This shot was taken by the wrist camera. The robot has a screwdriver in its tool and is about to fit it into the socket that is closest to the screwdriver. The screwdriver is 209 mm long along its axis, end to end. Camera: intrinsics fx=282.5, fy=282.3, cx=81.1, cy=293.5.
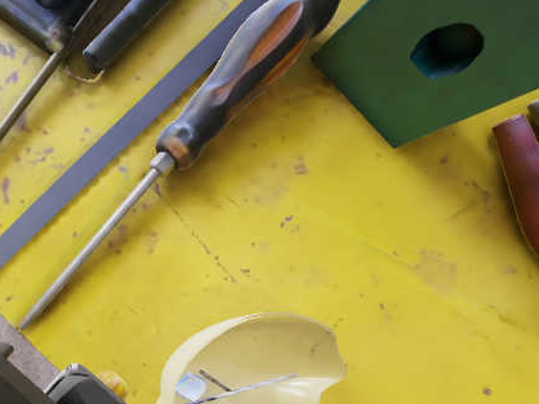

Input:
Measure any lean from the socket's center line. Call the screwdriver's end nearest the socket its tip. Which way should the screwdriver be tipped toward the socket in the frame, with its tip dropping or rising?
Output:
dropping
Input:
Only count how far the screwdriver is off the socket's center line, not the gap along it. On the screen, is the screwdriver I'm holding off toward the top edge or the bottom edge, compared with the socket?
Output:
bottom
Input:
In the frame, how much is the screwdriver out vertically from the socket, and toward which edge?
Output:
5 mm, toward the bottom edge
